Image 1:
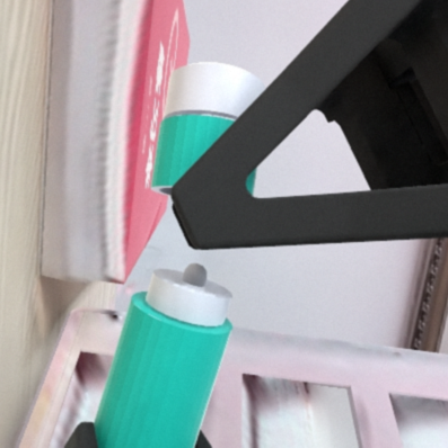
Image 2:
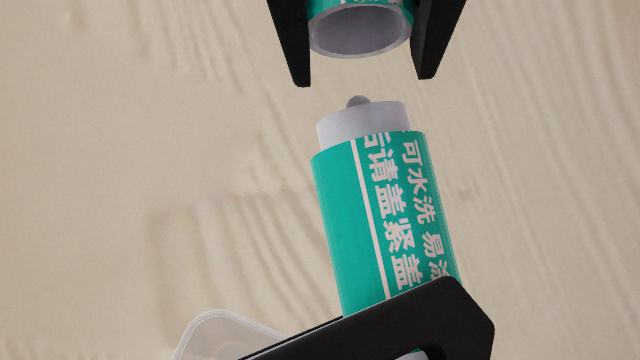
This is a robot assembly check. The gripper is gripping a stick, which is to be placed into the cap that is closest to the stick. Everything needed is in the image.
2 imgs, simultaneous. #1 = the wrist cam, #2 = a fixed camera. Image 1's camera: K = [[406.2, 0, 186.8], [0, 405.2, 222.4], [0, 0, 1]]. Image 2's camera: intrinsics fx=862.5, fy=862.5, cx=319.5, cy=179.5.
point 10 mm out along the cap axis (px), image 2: (363, 71)
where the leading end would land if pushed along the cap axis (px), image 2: (349, 28)
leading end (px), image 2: (356, 95)
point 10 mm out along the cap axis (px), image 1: (195, 235)
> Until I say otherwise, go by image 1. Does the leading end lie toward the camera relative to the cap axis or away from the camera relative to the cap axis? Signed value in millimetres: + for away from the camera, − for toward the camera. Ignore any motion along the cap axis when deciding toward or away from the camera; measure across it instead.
-2
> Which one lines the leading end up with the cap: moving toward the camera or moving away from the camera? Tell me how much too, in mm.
2 mm away
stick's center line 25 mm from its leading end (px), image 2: (382, 208)
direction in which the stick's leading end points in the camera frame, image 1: [0.29, -0.95, -0.07]
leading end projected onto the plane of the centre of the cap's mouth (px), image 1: (208, 195)
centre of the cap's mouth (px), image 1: (201, 195)
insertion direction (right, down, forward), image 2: [-0.08, -0.93, 0.35]
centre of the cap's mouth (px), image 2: (358, 31)
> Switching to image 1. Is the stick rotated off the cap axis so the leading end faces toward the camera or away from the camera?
toward
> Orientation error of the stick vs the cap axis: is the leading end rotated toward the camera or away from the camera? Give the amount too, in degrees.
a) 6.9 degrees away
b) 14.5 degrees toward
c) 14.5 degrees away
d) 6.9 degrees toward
d
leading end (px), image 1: (198, 263)
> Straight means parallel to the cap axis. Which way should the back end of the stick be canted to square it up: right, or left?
It should be canted right.
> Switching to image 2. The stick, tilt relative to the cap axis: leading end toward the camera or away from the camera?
toward
